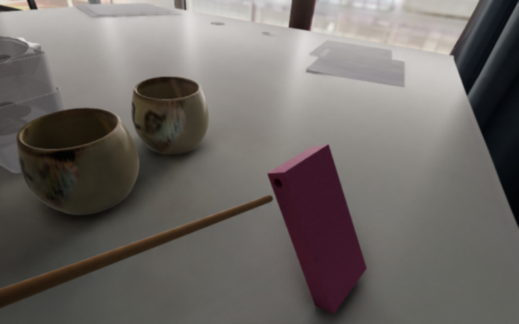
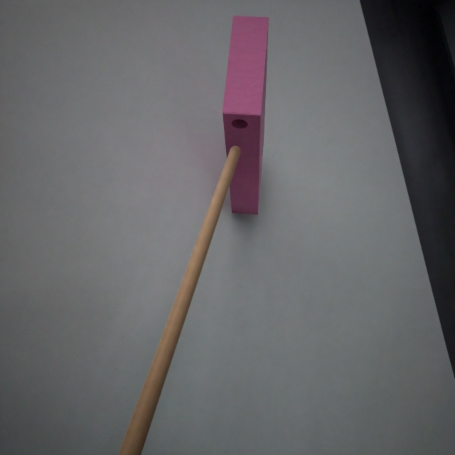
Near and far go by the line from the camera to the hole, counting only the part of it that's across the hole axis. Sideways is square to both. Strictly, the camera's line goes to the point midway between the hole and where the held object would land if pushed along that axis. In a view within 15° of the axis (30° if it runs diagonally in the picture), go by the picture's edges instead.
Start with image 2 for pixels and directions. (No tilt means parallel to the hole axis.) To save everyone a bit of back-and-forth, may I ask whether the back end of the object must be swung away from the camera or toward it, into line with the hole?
Away
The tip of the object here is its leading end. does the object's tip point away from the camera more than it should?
yes
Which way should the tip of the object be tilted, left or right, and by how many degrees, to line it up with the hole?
Left, 11 degrees
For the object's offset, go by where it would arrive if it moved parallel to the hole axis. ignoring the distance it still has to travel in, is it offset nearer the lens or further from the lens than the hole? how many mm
further from the lens, 5.0 mm
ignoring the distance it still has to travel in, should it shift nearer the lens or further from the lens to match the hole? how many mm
nearer the lens, 5.0 mm
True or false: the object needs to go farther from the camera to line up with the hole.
False
